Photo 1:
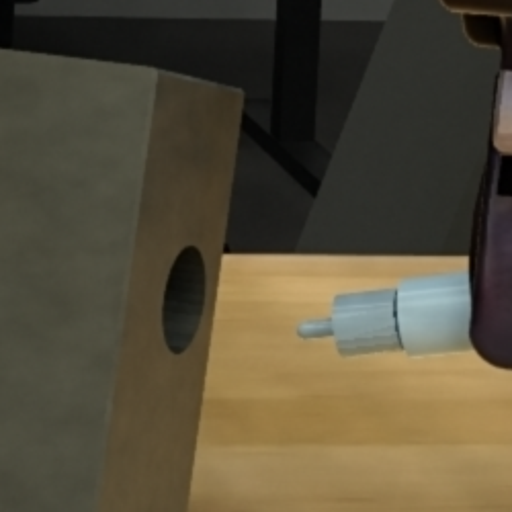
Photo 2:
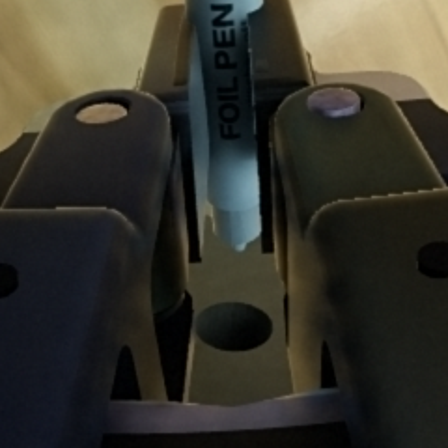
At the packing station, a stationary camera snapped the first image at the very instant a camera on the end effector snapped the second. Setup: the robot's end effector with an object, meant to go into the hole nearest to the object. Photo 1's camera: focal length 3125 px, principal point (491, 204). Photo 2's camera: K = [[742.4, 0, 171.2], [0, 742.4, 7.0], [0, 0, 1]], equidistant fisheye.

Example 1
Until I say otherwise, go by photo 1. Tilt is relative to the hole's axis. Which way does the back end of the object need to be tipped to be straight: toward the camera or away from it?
The back end needs to be tipped toward the camera.
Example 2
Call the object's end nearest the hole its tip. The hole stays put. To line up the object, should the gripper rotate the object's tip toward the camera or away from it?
Rotate the tip 3.6° away from the camera.
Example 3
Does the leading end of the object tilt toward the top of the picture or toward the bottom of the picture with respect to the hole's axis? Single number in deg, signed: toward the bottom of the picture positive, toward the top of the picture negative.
+14.3
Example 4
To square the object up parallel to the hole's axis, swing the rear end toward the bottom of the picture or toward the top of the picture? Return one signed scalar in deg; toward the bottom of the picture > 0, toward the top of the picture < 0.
+14.3
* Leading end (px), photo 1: (296, 331)
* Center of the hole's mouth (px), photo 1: (184, 299)
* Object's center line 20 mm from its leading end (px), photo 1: (446, 314)
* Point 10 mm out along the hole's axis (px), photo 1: (255, 310)
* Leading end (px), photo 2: (238, 249)
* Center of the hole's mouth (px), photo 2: (233, 325)
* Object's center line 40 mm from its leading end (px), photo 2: (227, 58)
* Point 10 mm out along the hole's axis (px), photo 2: (236, 283)
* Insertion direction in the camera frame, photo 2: [-0.01, 0.96, 0.27]
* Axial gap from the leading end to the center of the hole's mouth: 16 mm
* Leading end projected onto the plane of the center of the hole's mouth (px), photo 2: (234, 319)
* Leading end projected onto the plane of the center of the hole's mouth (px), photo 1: (182, 314)
